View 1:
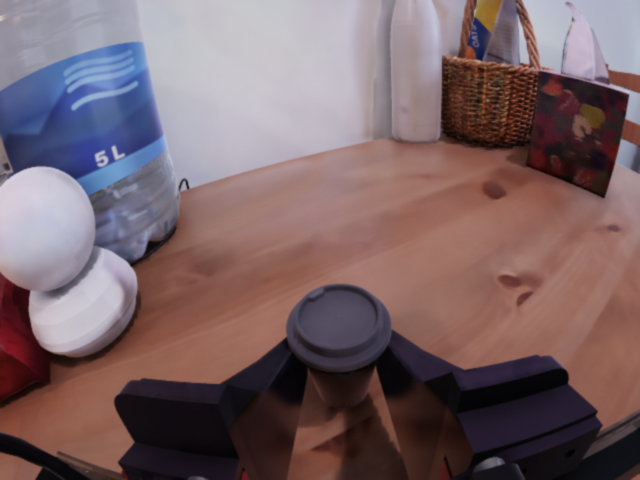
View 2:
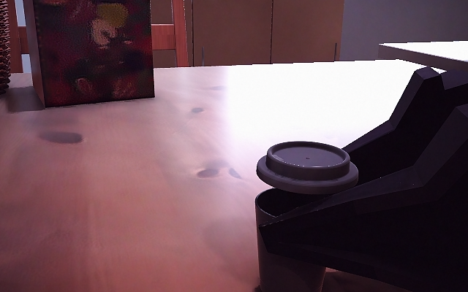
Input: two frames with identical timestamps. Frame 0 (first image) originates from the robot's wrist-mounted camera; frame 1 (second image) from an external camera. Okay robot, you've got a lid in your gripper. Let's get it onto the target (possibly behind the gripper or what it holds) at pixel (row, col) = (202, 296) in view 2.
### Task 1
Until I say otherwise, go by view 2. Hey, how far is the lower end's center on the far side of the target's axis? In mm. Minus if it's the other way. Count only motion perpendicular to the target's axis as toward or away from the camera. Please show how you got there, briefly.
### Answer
View 2: lower end at [306, 174], target at [296, 202]
View 1: lower end at [338, 328], target at [340, 340]
Let g be the gap along the axis, d the offset away from view 2's camera, and s the offset to the right in view 2
s ≈ 3.1 mm
In view 2 it looks 10.4 mm out along the axis: 0.91 g + 0.42 d = 10.4
In view 1 it looks -0.3 mm across the axis (right is positive): 1.0 d = -0.3
Solving: g = 11.6 mm, d = -0.3 mm
Final answer: -0.3

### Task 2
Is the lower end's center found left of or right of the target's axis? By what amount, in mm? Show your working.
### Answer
Lower end at [306, 174], target at [296, 202]
Gap along the axis ≈ 11.6 mm
Pushed straight on, it lands at [304, 203]
Its miss has a component of 8.3 px right
Scale that way ≈ 2.72 px/mm
Offset = 8.3 / 2.72 = 3.1 mm
Final answer: Right, 3.1 mm
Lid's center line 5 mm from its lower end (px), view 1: [338, 319]
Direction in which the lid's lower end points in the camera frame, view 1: [0.08, 0.81, 0.58]
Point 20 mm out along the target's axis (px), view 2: [299, 151]
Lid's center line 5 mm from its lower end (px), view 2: [307, 161]
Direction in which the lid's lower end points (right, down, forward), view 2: [-0.03, 0.95, 0.32]
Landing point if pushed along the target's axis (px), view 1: [340, 347]
